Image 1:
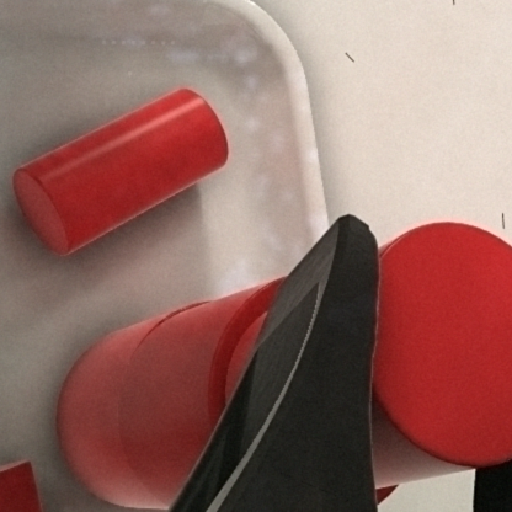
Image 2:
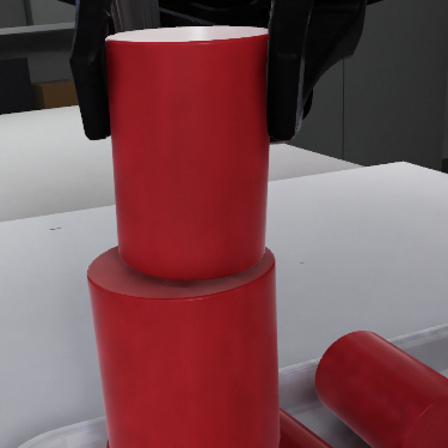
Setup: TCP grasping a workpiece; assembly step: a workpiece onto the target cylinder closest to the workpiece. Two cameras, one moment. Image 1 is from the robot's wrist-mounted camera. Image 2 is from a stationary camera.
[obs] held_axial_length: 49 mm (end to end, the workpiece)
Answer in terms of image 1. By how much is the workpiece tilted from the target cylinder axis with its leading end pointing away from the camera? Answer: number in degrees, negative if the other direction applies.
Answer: 1
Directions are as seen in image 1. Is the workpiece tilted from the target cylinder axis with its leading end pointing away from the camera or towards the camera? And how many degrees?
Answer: Away, 1°
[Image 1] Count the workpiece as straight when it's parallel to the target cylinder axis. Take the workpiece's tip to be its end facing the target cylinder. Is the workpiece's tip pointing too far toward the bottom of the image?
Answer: Yes
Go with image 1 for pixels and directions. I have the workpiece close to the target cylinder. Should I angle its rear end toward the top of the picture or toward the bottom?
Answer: Bottom
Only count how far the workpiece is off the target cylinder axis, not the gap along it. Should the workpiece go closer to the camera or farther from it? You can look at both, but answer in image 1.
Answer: Farther
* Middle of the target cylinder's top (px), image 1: [326, 393]
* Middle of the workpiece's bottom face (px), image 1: [317, 395]
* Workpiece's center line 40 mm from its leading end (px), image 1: [435, 351]
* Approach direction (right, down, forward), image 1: [-0.54, 0.24, 0.80]
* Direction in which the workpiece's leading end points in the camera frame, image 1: [-0.50, 0.34, 0.79]
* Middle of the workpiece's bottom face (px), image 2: [191, 247]
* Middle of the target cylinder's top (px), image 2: [179, 260]
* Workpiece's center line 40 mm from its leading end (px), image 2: [189, 77]
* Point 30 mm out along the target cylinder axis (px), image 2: [169, 135]
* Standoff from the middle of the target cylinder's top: 2.5 mm
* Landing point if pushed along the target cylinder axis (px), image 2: [191, 257]
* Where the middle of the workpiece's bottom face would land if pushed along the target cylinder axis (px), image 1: [310, 396]
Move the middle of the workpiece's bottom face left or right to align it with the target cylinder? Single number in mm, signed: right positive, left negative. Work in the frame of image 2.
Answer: -2.9
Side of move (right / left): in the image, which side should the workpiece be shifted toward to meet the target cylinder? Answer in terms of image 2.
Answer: Left
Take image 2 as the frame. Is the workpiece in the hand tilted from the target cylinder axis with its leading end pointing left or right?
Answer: Left
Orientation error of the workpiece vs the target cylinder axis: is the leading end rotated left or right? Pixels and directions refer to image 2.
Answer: Left
